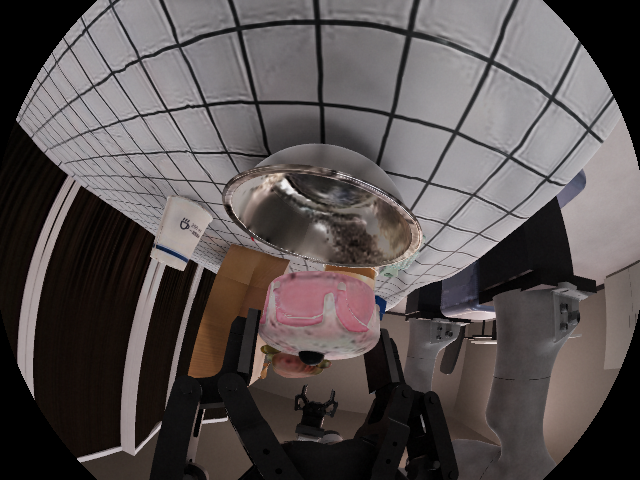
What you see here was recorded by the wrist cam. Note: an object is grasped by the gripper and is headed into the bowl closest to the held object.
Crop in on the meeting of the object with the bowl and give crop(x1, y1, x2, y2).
crop(150, 90, 540, 480)
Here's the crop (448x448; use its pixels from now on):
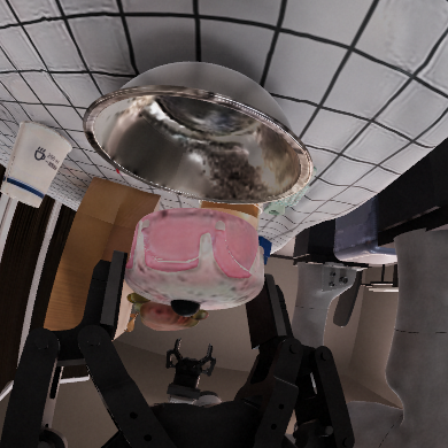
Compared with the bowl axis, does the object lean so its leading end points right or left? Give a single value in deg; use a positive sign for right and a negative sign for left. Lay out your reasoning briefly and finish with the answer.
Leading end at (199,232)
50 mm back along its center line: (191,325)
If it were straight, that would be at (178,322)
The difference has a component of 12.2 px right
At about 1.99 px/mm, that's 12.2 / 1.99 = 6.1 mm
Its back end leans asin(6.1 / 50) = 7° that way, so its leading end points left
So: -7
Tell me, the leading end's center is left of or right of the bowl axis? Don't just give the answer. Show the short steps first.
Leading end at (199,232), bowl at (192,166)
Gap along the axis ≈ 36.6 mm
Pushed straight in, it lands at (212,172)
Its miss has a component of 20.4 px right
Scale that way ≈ 1.72 px/mm
Offset = 20.4 / 1.72 = 11.9 mm
So: Right
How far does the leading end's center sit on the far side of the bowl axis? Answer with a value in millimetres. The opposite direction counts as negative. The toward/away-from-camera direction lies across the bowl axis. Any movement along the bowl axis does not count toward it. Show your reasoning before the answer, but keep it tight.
Leading end at (199,232), bowl at (192,166)
Gap along the axis ≈ 36.6 mm
Pushed straight in, it lands at (212,172)
Its miss has a component of 1.2 px away from the camera
Scale that way ≈ 0.66 px/mm
Offset = 1.2 / 0.66 = 1.8 mm
So: 1.8
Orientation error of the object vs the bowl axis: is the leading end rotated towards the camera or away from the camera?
Away
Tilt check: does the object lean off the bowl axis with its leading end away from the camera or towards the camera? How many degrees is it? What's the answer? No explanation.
13° away
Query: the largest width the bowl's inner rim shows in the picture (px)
220
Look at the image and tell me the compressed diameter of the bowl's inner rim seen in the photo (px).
97
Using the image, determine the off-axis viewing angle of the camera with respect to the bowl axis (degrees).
67
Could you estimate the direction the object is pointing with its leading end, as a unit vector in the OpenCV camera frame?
[0.08, -0.82, 0.57]
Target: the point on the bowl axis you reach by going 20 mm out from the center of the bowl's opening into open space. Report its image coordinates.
(184,198)
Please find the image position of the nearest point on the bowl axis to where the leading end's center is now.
(177,227)
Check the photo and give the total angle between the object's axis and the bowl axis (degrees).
15
